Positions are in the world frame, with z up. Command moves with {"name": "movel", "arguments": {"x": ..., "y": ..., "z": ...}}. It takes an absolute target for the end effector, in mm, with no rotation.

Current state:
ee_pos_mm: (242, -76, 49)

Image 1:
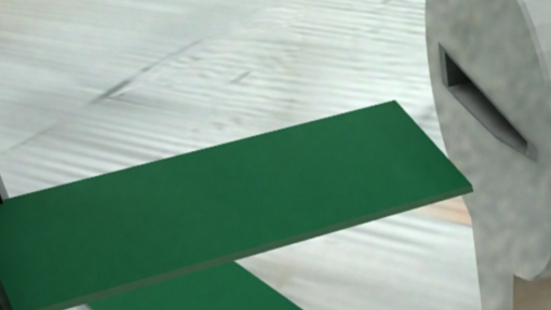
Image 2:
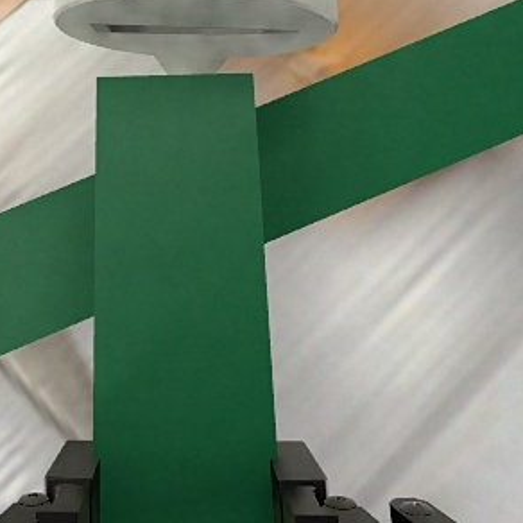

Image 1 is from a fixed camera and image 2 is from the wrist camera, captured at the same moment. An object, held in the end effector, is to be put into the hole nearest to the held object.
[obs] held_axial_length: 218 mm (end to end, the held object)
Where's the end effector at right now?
(242, -76, 49)
